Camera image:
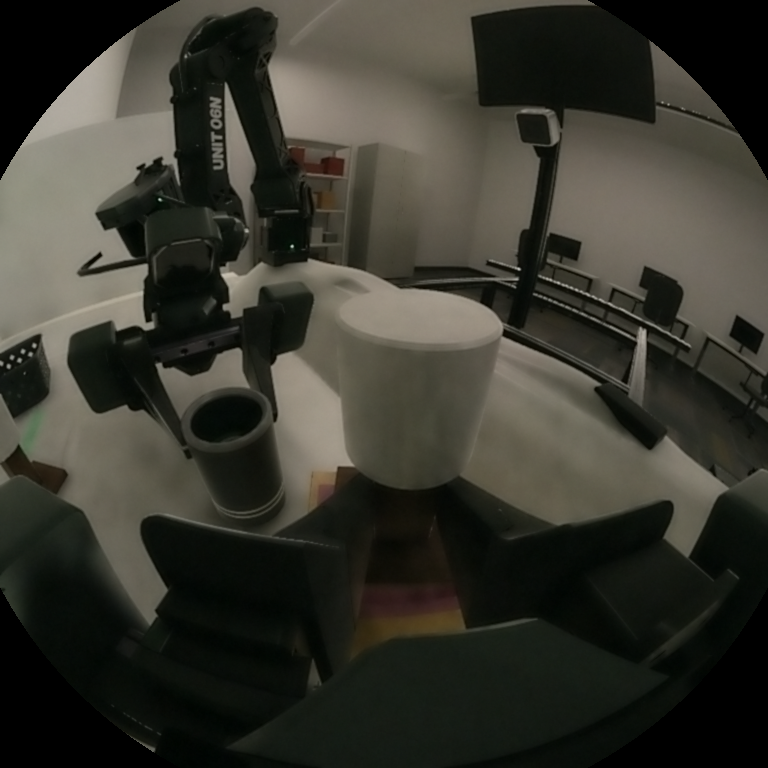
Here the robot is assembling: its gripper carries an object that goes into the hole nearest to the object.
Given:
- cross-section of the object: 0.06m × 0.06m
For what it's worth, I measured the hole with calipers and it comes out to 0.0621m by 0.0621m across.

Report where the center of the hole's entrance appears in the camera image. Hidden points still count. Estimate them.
[392, 544]
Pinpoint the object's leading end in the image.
[400, 527]
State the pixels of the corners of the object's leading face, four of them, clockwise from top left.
[338, 475], [455, 474], [477, 584], [324, 587]
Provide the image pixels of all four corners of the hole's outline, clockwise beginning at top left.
[330, 494], [440, 493], [466, 594], [327, 604]
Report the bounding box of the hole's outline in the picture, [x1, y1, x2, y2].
[327, 493, 466, 604]
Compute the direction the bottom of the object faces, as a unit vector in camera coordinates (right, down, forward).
[-0.02, 0.84, 0.54]
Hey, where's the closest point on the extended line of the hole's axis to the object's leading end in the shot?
[397, 525]
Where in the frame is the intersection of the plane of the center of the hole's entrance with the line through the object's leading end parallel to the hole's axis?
[394, 545]
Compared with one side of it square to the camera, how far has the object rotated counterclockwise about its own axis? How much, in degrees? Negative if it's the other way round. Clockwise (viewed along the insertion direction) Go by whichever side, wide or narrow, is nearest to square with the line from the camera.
8
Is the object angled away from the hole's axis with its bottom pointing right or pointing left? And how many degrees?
5° right
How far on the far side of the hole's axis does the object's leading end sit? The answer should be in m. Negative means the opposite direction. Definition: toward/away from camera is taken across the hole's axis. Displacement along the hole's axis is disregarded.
0.000
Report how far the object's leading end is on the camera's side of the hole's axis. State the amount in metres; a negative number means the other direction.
0.000
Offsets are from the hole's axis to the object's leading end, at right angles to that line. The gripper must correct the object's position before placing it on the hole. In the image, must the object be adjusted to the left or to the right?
To the left
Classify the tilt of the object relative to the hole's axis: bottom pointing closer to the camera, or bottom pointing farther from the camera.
Farther
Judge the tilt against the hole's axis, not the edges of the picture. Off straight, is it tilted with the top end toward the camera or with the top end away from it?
Top toward
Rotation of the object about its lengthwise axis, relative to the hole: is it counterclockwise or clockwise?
Clockwise
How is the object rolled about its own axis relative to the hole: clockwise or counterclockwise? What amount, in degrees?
5° clockwise
